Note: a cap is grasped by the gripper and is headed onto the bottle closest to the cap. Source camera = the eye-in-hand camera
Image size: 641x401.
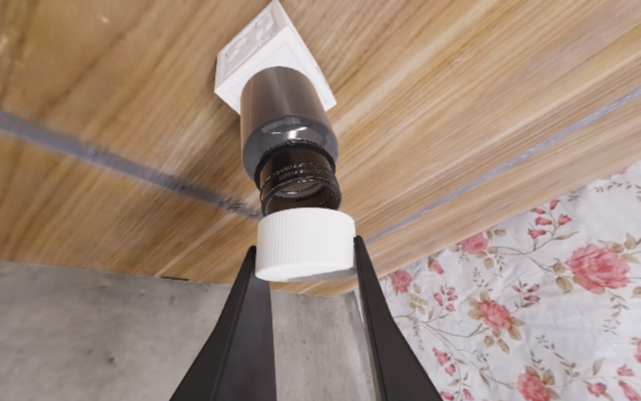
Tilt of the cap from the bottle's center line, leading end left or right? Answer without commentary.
right

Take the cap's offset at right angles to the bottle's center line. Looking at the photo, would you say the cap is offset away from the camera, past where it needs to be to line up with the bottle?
Yes

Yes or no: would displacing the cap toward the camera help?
Yes

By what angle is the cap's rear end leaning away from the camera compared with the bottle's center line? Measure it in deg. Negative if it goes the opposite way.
11
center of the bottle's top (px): (303, 208)
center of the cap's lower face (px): (306, 226)
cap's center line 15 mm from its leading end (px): (307, 265)
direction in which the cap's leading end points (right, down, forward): [-0.05, -0.90, 0.44]
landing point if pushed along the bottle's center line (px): (303, 211)
